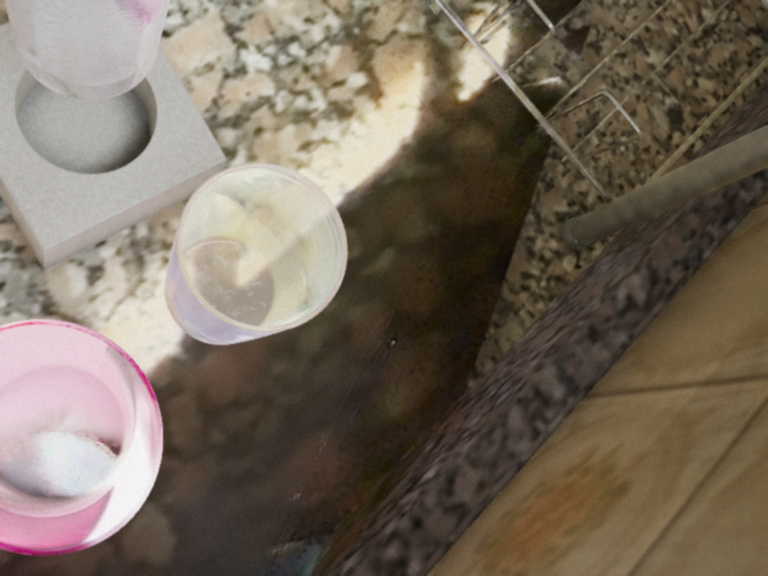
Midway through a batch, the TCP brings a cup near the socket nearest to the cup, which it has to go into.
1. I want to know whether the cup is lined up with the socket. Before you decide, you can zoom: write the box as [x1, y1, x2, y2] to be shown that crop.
[10, 0, 290, 280]
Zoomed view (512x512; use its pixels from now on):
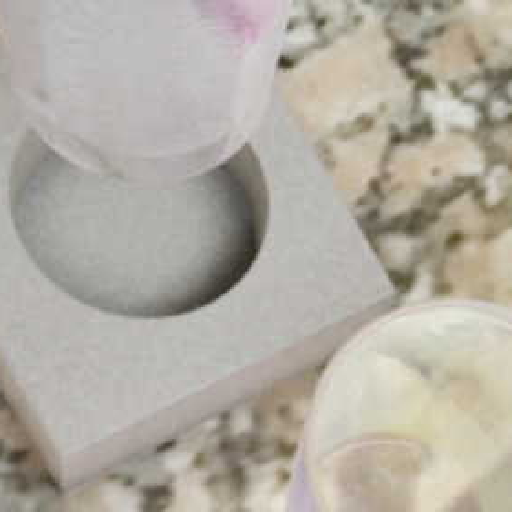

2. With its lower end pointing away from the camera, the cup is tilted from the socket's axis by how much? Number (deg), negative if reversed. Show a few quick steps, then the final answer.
If it were straight, the cup would be seen about 23° from end-on
It's seen about 33° from end-on
Its rear end leans 33 - 23 = 10° further from the camera, so its lower end points nearer to the camera
Final answer: -10

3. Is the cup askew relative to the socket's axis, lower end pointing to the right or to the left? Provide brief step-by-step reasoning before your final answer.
Lower end at (140, 77)
20 mm back along its center line: (141, 24)
If it were straight, that would be at (143, 39)
The difference has a component of 3.6 px to the left
At about 5.01 px/mm, that's 3.6 / 5.01 = 0.7 mm
Its rear end leans asin(0.7 / 20) = 2° that way, so its lower end points to the right
Final answer: right

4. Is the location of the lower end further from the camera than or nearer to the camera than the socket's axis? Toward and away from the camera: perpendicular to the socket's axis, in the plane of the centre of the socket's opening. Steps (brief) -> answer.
Lower end at (140, 77), socket at (141, 197)
Gap along the axis ≈ 46.4 mm
Pushed straight in, it lands at (134, 154)
Its miss has a component of 42.4 px further from the camera
Scale that way ≈ 3.85 px/mm
Offset = 42.4 / 3.85 = 11.0 mm
Final answer: further

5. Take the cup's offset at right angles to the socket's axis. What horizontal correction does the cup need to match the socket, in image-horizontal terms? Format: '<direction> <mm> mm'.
right 2.6 mm

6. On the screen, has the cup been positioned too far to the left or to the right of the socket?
It has been positioned too far to the left.
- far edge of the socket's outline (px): (152, 81)
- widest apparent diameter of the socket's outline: 264 px
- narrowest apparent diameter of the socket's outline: 234 px
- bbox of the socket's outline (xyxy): [8, 79, 269, 318]
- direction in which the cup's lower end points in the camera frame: [-0.29, 0.33, 0.90]
